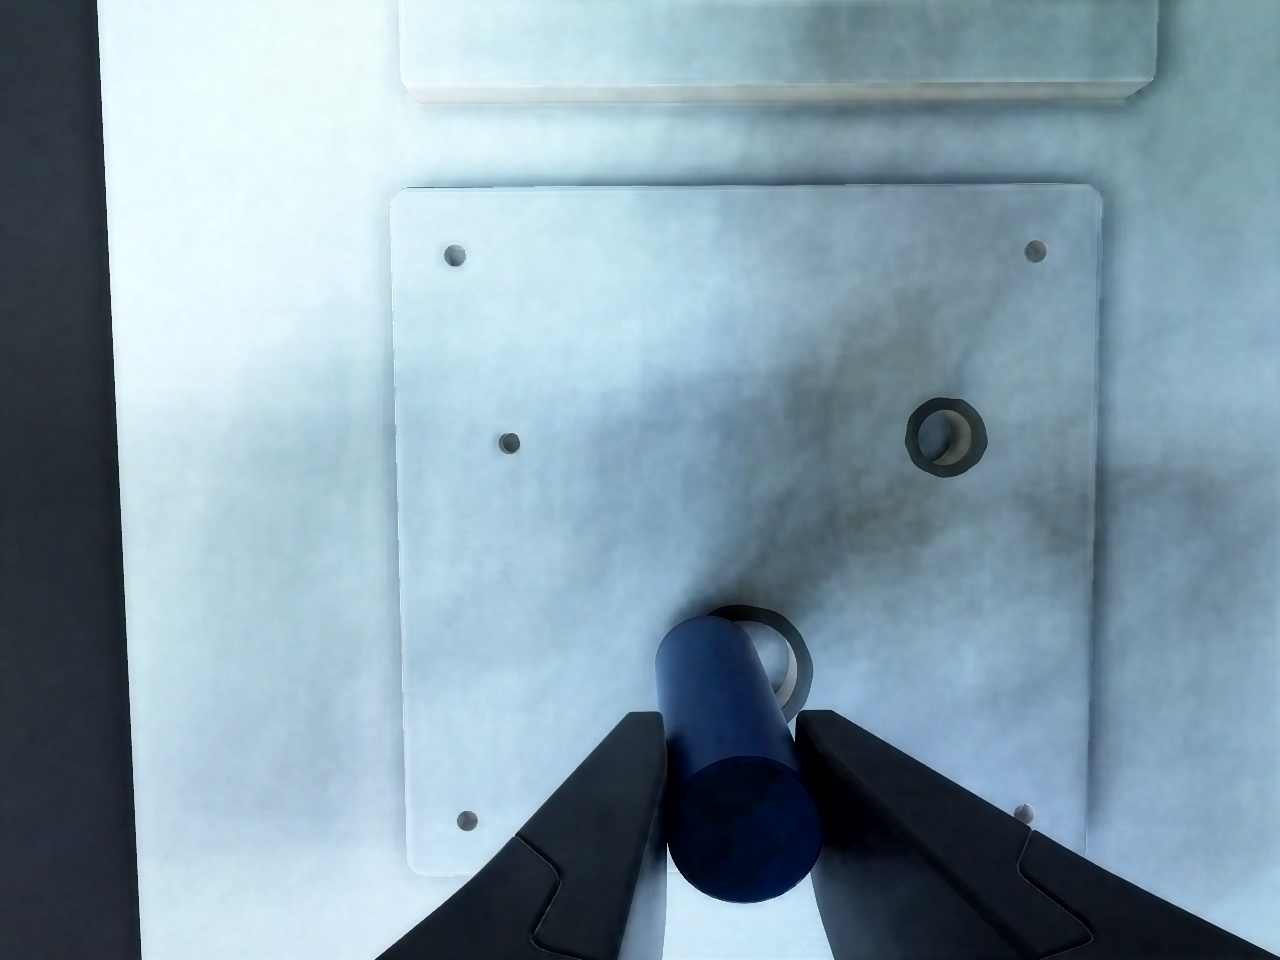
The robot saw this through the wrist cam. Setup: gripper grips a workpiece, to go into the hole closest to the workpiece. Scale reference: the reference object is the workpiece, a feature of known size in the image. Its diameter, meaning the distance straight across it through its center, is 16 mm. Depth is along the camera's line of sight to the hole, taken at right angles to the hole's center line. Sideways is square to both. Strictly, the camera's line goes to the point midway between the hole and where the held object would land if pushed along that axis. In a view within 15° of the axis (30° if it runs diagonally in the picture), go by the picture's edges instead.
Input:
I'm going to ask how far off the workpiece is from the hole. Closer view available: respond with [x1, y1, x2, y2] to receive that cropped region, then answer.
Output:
[540, 590, 870, 920]
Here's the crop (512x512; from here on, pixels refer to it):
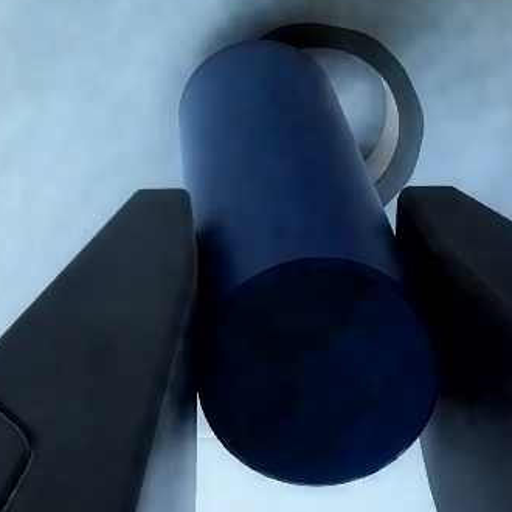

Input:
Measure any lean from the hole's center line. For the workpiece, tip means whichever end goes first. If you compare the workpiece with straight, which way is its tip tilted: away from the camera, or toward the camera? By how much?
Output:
Toward the camera, 4 degrees

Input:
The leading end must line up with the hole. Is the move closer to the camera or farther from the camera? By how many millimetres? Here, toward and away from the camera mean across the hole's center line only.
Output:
farther, 4.7 mm

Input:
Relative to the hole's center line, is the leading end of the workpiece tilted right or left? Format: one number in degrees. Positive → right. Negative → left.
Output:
2

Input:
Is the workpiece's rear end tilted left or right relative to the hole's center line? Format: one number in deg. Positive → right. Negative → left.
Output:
-2

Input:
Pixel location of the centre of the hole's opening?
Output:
(317, 129)

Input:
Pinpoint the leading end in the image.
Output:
(258, 115)

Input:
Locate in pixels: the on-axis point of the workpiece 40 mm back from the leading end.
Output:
(303, 309)

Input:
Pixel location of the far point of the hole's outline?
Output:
(346, 205)

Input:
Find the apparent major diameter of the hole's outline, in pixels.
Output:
167 px

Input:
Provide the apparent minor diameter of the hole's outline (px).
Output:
161 px

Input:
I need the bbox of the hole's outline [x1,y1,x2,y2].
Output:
[234, 47, 400, 209]

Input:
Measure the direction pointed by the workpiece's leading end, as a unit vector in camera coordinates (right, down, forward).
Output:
[-0.01, -0.14, 0.99]

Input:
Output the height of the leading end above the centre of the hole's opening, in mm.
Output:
4.0 mm

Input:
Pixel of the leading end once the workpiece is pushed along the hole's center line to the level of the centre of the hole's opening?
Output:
(254, 105)
